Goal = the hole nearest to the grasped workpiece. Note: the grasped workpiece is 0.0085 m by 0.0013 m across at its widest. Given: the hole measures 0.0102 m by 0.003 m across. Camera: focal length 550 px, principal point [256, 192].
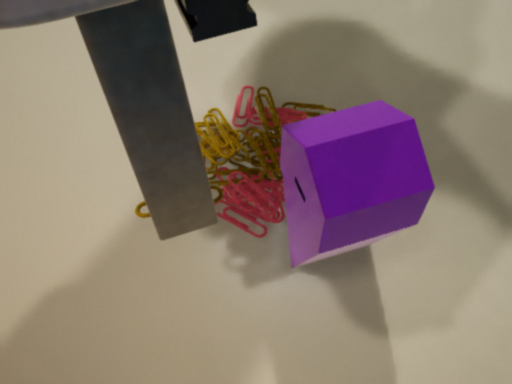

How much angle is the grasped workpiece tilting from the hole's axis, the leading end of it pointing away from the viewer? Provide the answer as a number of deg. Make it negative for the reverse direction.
0
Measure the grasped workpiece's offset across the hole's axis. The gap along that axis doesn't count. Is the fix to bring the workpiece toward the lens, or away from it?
Toward the lens, 2.7 mm.
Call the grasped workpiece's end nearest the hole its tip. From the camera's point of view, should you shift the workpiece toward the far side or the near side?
The near side
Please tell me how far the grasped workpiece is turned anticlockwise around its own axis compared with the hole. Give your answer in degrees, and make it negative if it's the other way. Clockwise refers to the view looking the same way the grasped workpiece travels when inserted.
11
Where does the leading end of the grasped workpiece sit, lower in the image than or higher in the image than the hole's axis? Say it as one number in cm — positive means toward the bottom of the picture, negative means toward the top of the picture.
-0.62
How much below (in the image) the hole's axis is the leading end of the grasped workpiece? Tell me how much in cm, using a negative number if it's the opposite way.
-0.62
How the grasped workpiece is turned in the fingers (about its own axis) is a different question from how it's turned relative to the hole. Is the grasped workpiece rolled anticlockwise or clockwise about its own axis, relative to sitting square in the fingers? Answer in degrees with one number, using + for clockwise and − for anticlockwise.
2
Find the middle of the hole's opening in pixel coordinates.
[299, 189]
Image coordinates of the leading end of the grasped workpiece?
[222, 191]
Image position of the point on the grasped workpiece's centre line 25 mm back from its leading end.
[149, 210]
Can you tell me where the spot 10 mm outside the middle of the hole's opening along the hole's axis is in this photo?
[271, 197]
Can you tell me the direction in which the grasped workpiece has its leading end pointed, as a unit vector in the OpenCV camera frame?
[0.95, -0.24, 0.18]
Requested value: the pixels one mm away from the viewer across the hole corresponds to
0.7
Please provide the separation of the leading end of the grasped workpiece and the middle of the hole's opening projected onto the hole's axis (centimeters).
2.50 cm
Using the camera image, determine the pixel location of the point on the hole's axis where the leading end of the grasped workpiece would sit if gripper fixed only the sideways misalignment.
[228, 209]
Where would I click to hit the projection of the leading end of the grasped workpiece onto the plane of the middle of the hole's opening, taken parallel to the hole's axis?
[293, 172]
